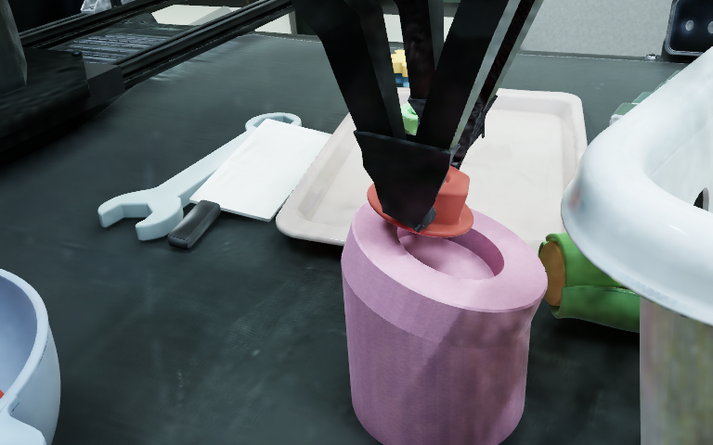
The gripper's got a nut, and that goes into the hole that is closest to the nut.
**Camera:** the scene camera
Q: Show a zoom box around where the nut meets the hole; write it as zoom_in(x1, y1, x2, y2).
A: zoom_in(210, 40, 530, 360)
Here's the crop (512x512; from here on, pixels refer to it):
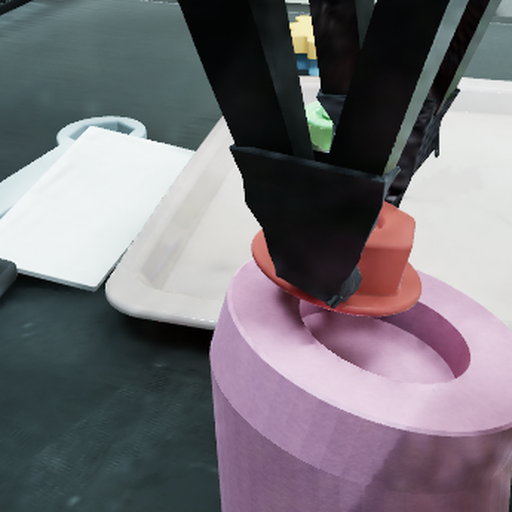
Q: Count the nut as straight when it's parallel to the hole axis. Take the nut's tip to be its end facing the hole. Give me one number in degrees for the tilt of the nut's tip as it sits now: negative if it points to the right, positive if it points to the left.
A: -2°
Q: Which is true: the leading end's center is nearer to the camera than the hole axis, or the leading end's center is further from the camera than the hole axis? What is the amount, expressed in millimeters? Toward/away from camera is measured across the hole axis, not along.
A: 0 mm
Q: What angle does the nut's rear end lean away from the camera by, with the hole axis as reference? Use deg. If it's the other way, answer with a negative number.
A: 0
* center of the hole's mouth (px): [385, 329]
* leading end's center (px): [335, 270]
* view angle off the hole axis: 62°
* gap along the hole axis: 8 mm
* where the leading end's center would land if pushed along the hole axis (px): [322, 304]
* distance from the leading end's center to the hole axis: 13 mm
